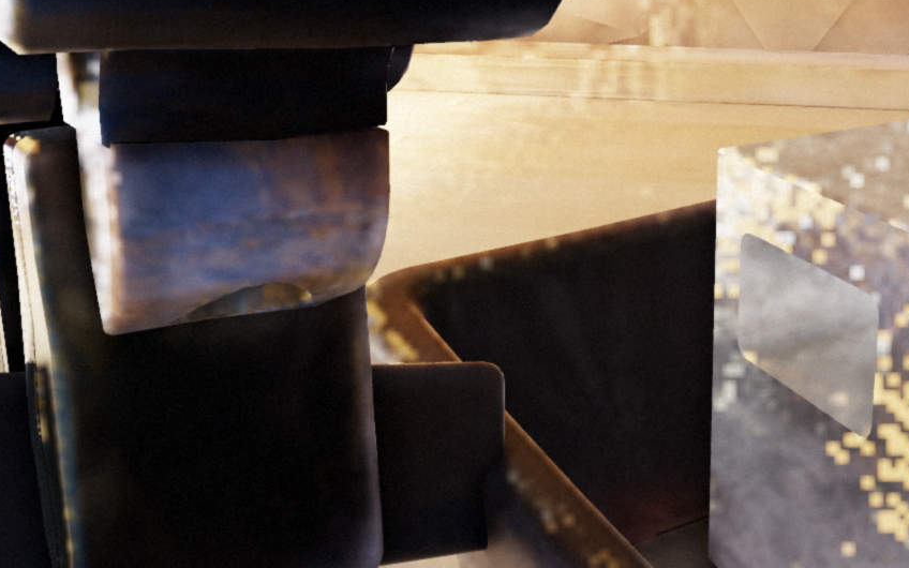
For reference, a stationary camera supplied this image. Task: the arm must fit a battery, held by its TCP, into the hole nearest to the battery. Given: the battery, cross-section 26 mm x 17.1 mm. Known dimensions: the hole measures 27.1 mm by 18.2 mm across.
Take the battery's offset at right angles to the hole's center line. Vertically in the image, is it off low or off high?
Low

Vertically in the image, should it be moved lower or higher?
Higher

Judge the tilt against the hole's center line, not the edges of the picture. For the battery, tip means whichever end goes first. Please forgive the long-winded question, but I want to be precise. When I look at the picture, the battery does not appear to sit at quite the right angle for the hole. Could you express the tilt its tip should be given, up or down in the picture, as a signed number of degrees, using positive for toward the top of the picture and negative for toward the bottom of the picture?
+10°

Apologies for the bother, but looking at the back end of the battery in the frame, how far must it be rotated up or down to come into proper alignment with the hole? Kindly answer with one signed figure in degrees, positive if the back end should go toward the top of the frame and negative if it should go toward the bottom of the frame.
-10°

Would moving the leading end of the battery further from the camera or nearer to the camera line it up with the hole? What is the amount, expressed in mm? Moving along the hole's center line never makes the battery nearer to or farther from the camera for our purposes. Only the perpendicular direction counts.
2 mm nearer

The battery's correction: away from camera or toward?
Toward the camera.

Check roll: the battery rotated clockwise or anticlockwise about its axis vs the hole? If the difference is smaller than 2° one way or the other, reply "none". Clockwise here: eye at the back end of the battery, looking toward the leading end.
Anticlockwise

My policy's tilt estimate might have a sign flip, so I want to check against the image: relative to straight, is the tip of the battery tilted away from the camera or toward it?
The tip is tilted away from the camera.

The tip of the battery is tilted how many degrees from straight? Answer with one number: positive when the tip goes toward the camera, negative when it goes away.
-13°

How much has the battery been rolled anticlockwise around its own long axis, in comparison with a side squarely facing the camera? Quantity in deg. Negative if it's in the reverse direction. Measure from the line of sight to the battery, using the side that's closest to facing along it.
-4

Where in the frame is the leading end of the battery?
(446, 449)

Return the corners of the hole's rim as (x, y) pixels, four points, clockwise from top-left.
(741, 228), (880, 299), (870, 443), (737, 352)

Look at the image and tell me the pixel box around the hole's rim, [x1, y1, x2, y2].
[737, 228, 880, 443]

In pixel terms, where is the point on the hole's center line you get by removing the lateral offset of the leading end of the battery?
(445, 426)

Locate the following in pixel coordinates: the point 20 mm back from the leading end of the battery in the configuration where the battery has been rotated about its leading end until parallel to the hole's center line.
(238, 509)

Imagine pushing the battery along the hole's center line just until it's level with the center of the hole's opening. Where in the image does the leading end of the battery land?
(799, 348)
